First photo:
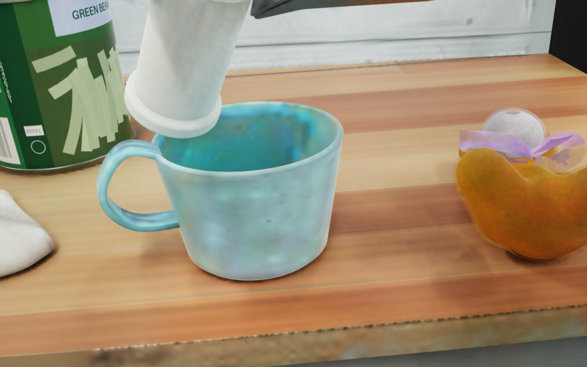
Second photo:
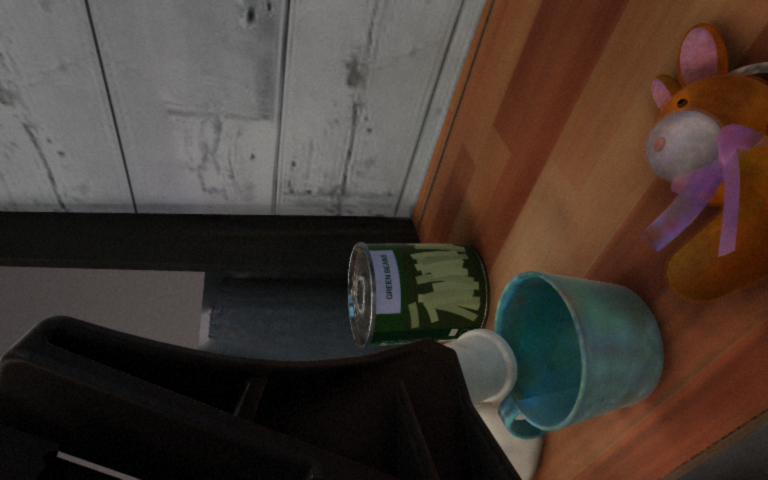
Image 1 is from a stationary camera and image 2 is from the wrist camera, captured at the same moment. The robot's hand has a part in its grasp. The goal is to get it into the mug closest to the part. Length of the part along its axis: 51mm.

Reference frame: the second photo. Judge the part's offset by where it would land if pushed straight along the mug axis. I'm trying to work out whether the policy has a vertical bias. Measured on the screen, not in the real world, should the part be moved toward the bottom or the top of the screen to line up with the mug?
Top

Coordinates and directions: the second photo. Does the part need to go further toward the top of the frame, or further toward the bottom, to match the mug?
Further toward the top

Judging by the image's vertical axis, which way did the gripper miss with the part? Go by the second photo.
Down

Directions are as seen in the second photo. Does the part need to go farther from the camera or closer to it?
Closer to the camera, by 24 mm.

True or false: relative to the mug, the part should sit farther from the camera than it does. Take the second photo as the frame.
False

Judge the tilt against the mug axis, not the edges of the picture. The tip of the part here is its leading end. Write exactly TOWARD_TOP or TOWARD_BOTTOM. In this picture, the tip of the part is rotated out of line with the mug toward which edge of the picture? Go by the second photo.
TOWARD_TOP

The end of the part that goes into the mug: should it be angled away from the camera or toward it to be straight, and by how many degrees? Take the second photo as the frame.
Toward the camera, 30°

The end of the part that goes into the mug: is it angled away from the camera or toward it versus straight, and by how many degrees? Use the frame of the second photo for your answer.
Away from the camera, 30°
